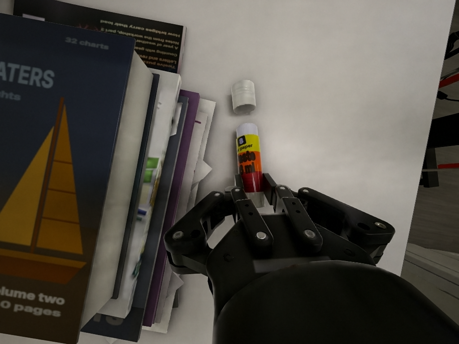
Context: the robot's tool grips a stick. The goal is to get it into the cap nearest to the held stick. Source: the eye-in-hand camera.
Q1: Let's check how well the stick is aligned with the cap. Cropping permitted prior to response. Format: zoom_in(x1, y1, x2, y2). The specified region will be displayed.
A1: zoom_in(180, 80, 310, 210)
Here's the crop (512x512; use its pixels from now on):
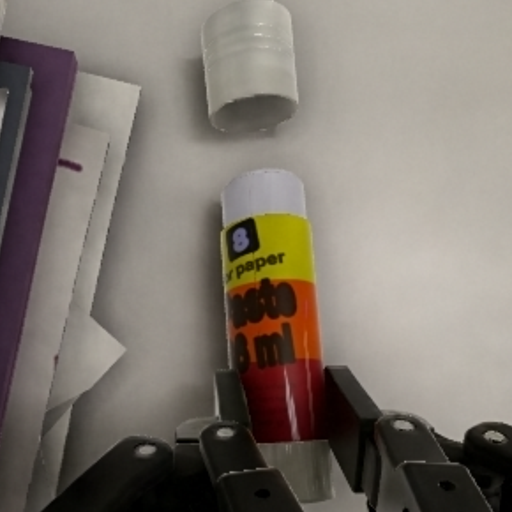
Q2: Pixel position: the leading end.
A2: [261, 185]
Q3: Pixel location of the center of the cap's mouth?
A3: [253, 114]
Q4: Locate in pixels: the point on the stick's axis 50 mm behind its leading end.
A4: [273, 334]
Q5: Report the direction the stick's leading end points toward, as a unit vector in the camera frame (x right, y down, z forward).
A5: [-0.06, -0.99, 0.13]
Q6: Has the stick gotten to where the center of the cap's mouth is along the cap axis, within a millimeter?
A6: No
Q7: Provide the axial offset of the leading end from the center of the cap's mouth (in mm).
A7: 22.6 mm
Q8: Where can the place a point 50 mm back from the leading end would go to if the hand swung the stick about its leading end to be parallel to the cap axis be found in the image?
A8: [275, 336]
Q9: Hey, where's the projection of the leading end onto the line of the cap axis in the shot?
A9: [260, 183]
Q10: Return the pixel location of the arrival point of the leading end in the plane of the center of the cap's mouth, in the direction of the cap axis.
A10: [255, 116]
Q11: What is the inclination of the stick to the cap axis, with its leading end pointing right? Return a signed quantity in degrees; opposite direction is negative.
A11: 1
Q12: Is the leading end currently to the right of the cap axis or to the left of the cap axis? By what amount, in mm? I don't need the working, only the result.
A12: Right, 0.4 mm
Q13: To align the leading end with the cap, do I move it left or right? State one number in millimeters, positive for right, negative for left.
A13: -0.4
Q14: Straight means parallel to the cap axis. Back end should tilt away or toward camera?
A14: away
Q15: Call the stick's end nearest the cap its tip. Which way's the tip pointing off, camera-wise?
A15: Away from the camera.
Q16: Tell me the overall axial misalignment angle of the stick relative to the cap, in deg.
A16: 9°
